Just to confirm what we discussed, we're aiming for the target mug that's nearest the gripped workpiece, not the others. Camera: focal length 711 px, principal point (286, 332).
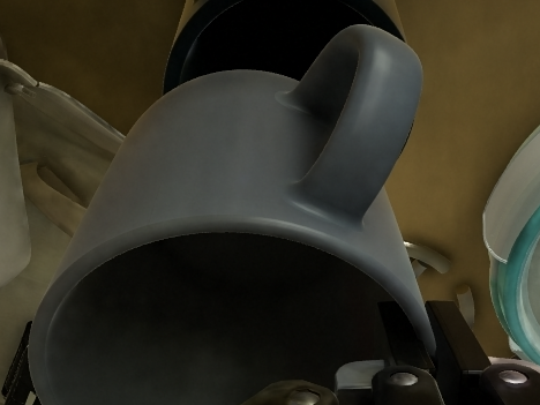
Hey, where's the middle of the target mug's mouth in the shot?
(289, 111)
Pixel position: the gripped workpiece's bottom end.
(248, 188)
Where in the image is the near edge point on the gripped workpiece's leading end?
(251, 67)
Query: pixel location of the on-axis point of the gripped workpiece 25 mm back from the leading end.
(245, 235)
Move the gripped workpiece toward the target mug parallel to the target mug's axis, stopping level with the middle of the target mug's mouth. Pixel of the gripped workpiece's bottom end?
(255, 103)
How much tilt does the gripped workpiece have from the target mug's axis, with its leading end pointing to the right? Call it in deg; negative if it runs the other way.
-1
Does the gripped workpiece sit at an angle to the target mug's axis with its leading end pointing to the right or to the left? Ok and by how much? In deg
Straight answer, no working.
1 degree left
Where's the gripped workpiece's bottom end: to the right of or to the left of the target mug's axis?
left
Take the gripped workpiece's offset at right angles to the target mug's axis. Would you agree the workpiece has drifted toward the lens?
Yes
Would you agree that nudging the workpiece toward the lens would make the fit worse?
Yes
